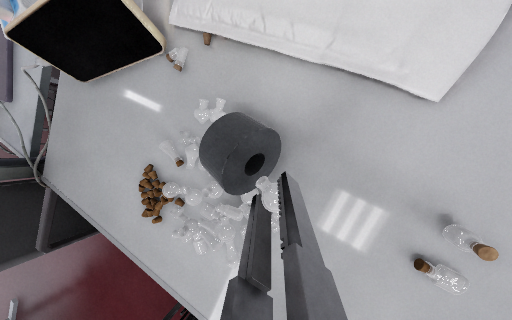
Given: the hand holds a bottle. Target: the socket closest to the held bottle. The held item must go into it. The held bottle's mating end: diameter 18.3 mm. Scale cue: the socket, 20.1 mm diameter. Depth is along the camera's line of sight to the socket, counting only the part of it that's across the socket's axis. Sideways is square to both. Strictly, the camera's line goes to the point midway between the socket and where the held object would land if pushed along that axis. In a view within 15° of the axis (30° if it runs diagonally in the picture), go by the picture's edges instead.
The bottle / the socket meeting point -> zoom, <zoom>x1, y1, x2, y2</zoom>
<zoom>210, 120, 310, 220</zoom>
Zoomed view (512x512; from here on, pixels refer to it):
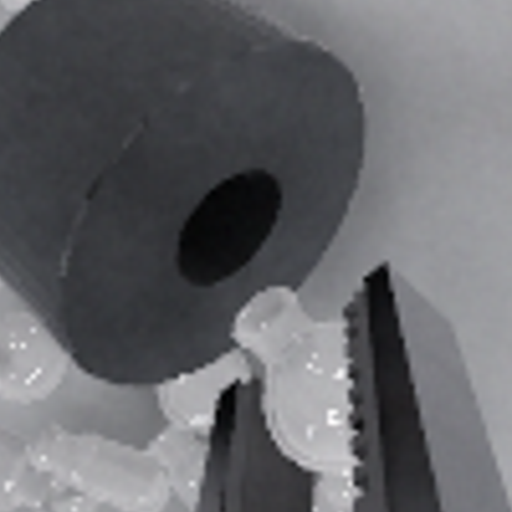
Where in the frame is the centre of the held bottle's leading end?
(261, 313)
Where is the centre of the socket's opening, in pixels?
(230, 228)
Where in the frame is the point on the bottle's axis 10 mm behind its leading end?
(307, 363)
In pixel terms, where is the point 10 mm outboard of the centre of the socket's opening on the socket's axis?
(276, 265)
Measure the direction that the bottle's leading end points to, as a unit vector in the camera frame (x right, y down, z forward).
[-0.57, -0.57, 0.59]
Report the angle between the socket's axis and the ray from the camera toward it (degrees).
56
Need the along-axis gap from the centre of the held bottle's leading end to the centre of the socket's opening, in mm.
15
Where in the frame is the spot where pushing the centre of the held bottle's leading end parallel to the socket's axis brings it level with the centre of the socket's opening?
(191, 252)
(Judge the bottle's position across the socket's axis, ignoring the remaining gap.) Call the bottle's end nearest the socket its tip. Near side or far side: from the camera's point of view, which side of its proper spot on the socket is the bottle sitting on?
Near side
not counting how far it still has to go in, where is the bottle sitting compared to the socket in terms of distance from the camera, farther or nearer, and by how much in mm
nearer, 4 mm
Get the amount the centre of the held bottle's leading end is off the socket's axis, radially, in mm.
7
